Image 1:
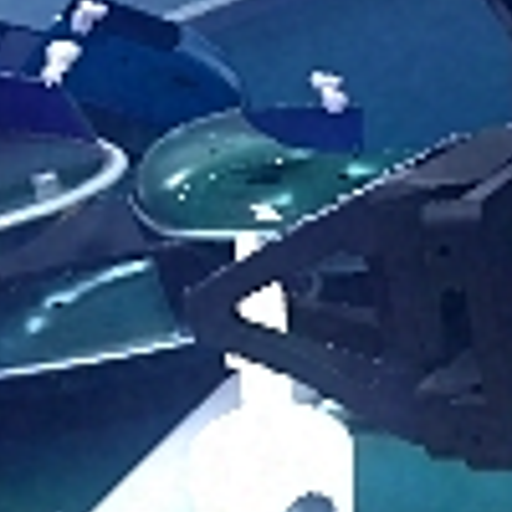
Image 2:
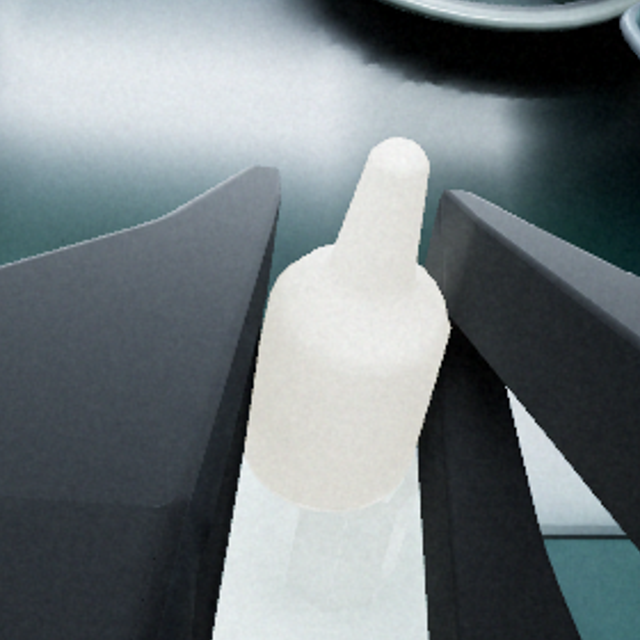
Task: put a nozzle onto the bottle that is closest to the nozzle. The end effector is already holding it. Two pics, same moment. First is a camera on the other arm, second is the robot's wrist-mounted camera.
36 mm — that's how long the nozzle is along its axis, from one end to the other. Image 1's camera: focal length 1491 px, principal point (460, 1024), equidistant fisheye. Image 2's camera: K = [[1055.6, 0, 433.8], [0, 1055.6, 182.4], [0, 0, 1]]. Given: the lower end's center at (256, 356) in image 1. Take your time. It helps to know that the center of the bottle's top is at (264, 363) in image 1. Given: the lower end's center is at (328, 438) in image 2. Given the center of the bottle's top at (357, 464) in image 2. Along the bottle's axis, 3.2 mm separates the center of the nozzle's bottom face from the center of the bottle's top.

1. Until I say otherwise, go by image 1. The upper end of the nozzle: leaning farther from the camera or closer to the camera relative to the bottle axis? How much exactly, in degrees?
Farther, 1.1°

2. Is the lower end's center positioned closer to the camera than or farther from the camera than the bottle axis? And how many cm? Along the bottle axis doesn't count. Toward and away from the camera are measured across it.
Closer, 0.27 cm

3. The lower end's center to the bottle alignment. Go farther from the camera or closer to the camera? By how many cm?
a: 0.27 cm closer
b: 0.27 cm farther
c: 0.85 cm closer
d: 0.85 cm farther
b
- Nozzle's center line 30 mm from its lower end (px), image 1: (245, 254)
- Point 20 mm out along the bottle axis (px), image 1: (259, 296)
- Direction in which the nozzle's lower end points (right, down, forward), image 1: [0.03, 0.68, 0.73]
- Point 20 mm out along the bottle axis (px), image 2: (389, 330)
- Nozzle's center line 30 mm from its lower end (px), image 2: (377, 205)
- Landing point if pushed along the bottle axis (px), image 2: (324, 458)
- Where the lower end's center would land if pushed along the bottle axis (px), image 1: (257, 367)
